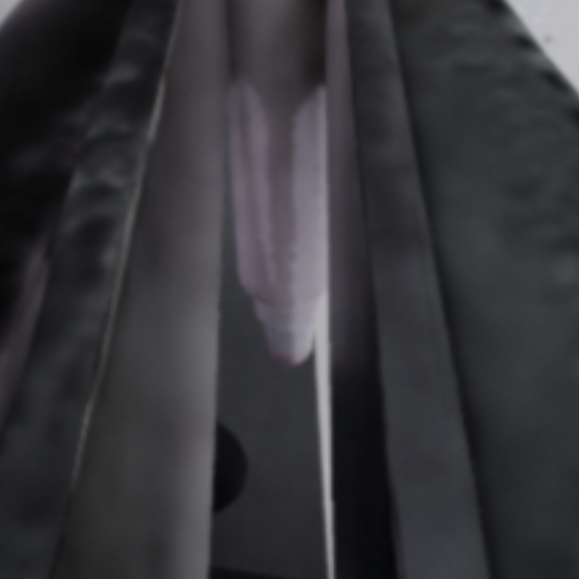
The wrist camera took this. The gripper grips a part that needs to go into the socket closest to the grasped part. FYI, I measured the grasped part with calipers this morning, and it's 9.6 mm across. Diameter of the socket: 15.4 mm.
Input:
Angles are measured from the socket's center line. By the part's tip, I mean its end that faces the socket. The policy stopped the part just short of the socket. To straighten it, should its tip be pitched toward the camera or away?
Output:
Its tip should be pitched toward the camera.
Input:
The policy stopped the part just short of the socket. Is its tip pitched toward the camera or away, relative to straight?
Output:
Its tip is pitched away from the camera.
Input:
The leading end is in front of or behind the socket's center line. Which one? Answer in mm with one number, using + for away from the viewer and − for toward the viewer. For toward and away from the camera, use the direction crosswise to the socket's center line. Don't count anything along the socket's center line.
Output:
+5.6
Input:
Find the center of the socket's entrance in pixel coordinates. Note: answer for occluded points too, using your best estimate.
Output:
(174, 459)
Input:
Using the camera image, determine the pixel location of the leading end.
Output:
(289, 352)
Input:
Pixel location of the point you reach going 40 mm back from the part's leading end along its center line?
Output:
(279, 45)
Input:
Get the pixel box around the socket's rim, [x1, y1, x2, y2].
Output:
[99, 406, 247, 519]
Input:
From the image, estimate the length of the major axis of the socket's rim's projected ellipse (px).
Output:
150 px
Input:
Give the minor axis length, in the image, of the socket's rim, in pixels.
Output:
112 px
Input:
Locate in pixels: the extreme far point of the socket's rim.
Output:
(187, 408)
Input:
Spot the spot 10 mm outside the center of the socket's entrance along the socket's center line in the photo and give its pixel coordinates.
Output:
(189, 377)
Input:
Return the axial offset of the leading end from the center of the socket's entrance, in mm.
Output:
11.4 mm
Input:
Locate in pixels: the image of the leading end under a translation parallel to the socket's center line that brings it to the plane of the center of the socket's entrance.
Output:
(269, 442)
